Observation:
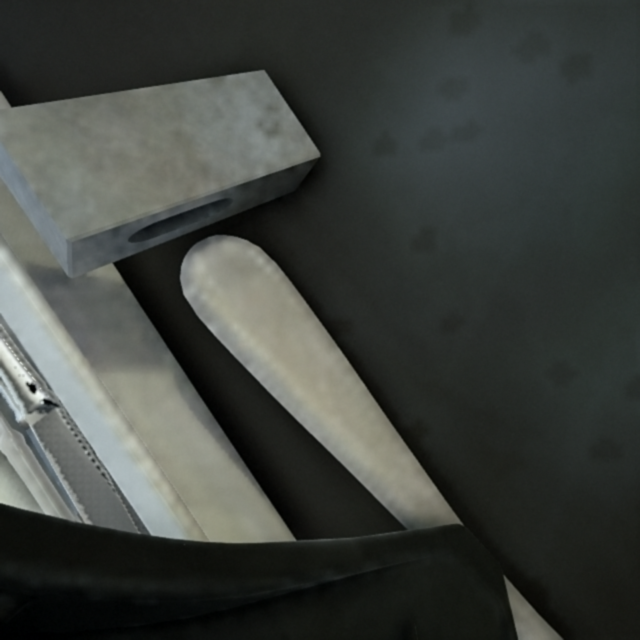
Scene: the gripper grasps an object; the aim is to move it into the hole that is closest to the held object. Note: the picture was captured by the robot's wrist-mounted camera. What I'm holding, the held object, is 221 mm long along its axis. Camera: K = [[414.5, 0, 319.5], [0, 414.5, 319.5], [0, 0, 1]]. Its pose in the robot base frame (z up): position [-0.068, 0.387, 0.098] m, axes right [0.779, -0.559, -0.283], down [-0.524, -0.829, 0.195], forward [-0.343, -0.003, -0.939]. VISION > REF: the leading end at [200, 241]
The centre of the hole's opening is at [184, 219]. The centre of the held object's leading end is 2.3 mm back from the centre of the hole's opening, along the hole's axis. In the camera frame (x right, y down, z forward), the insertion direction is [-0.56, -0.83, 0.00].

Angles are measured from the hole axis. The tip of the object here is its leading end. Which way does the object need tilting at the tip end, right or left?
Right
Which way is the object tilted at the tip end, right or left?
Left
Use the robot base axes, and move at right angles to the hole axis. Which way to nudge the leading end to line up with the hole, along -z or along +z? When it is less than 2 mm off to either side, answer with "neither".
+z
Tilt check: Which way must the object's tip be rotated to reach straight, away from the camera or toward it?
The tip must be rotated 2° toward the camera.
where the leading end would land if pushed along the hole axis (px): [194, 232]
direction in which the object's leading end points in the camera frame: [-0.64, -0.76, 0.02]
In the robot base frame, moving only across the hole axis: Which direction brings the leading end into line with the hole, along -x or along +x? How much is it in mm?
4 mm +x
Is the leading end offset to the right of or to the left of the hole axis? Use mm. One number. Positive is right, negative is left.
0
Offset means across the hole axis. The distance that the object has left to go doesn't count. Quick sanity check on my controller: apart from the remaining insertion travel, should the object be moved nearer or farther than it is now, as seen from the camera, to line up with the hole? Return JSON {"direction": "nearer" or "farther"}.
{"direction": "nearer"}
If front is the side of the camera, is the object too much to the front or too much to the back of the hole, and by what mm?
Too much to the back, 9 mm.
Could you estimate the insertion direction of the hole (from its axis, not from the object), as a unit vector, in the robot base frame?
[0.00, 1.00, 0.00]
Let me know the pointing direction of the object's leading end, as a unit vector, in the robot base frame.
[-0.11, 0.99, 0.02]
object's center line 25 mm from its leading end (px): [280, 336]
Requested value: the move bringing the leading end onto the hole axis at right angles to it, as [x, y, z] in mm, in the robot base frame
[4.0, 0.0, 7.8]
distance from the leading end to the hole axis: 9 mm
